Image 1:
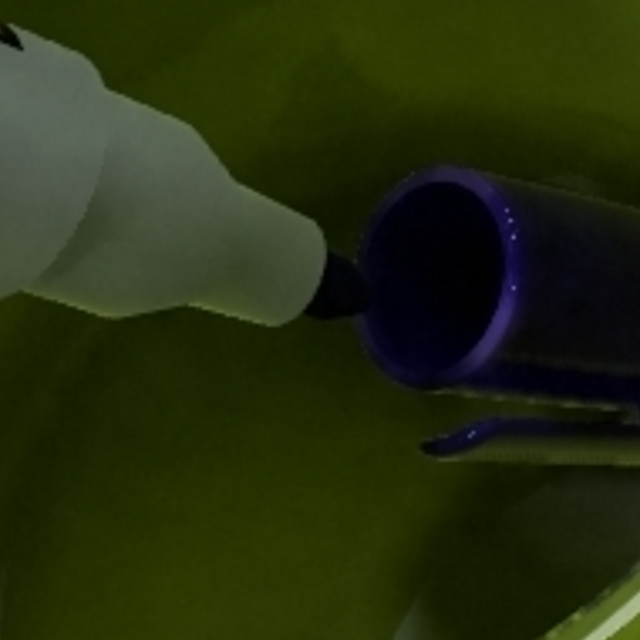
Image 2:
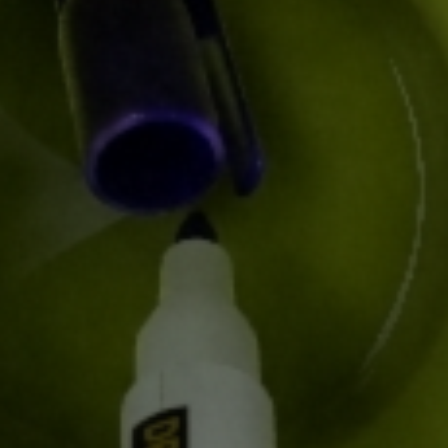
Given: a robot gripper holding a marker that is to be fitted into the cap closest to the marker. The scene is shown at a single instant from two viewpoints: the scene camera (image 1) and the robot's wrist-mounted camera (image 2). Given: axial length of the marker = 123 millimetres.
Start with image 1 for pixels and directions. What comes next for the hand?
Tilt the marker's tail end 9 degrees toward the bottom of the picture and 4 degrees nearer to the camera, pivoting on its leading end. Move the marker 2.3 mm toward the top of the picture and 2.1 mm further from the camera. Then push it straight in.
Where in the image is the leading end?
(368, 301)
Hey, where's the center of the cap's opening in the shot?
(431, 276)
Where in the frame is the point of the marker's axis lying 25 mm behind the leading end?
(69, 190)
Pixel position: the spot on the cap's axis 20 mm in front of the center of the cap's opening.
(219, 240)
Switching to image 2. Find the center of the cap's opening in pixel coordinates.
(155, 166)
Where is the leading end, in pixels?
(196, 214)
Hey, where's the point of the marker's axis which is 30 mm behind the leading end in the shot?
(197, 425)
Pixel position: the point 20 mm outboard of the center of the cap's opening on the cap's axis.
(186, 301)
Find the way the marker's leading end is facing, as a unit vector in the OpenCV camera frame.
[-0.07, -0.77, 0.64]
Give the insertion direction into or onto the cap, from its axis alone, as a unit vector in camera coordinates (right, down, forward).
[-0.23, -0.78, 0.59]
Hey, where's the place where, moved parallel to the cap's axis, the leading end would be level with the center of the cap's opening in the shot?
(183, 162)
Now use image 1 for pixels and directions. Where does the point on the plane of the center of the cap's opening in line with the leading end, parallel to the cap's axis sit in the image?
(447, 313)
